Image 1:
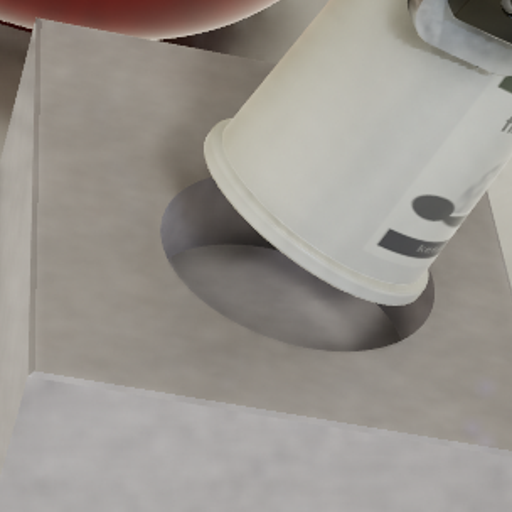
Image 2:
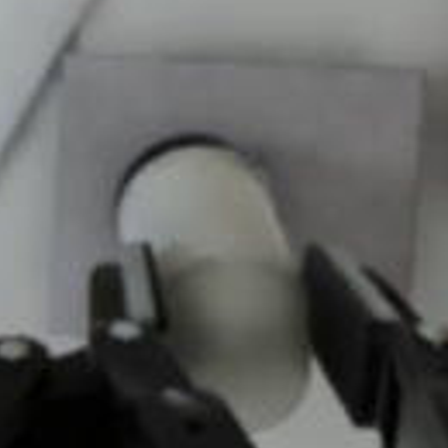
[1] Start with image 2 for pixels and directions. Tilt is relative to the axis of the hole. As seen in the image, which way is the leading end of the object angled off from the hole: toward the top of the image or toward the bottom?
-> top

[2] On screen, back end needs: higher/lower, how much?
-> Higher, 20°

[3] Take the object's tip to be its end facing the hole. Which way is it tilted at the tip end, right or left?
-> left
